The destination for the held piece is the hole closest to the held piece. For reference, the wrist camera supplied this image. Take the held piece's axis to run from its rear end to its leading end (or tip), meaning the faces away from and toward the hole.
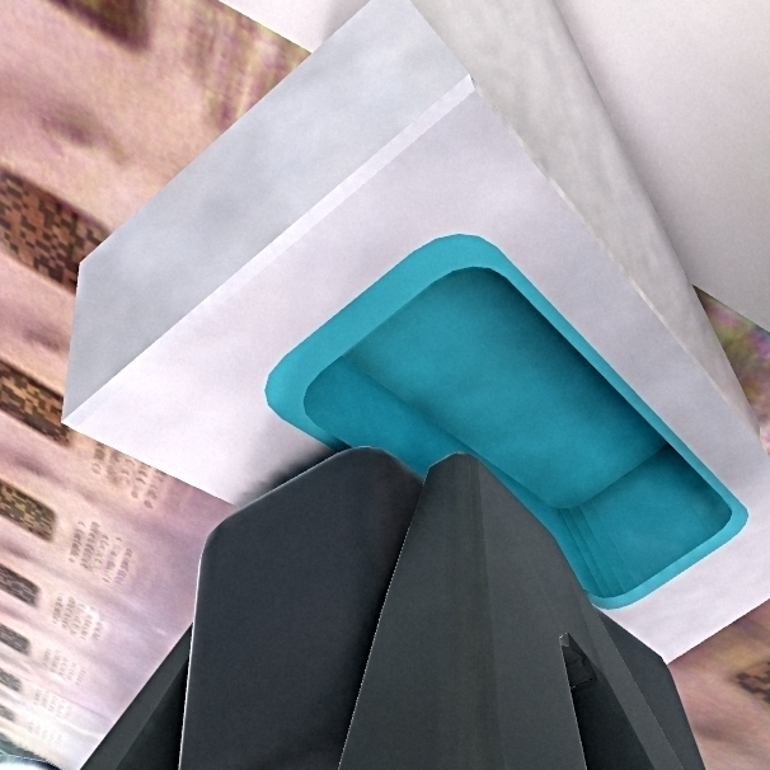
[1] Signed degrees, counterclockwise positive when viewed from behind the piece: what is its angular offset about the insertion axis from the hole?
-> -2
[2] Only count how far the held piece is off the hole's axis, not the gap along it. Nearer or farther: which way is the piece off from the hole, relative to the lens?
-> Farther
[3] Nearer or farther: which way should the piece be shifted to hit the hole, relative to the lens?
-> Nearer
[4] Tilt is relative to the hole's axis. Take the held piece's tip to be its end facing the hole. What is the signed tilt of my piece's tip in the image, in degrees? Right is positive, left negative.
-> 9°
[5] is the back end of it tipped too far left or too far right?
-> left
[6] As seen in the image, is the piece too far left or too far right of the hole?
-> Too far left
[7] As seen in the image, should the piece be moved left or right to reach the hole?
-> Right
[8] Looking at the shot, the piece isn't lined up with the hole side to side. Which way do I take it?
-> Right
